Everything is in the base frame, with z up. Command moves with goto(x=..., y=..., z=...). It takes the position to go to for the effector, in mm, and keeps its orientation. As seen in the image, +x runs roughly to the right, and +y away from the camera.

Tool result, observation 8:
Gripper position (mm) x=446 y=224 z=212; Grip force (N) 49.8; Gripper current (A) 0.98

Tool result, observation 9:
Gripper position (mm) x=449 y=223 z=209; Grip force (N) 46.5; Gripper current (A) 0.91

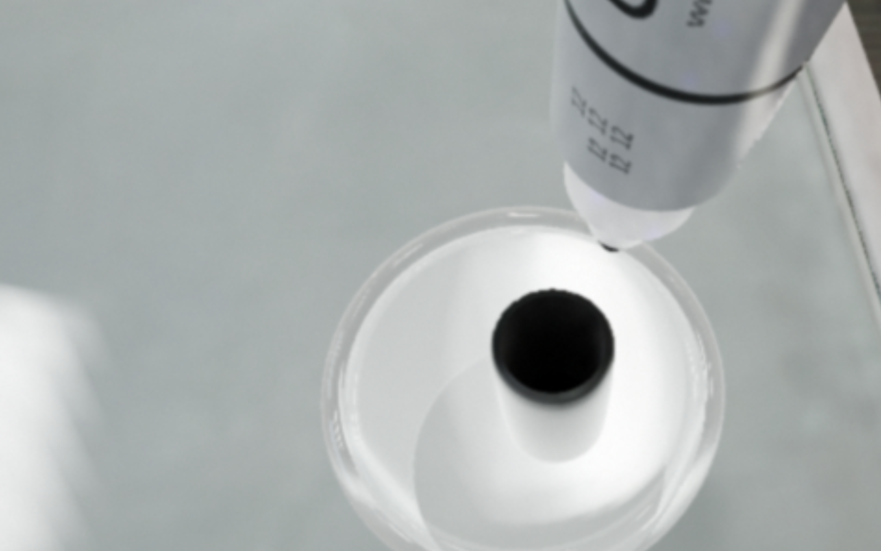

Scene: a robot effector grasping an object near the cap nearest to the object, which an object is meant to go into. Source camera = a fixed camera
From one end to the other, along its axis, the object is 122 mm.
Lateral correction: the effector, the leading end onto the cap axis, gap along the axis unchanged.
goto(x=443, y=216, z=209)
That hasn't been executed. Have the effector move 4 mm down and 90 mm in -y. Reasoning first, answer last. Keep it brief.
Now at x=449 y=223 z=209
Move by x=0 y=-90 z=-4
x: 449 + 0 = 449
y: 223 - 90 = 133
z: 209 - 4 = 205
=> goto(x=449, y=133, z=205)
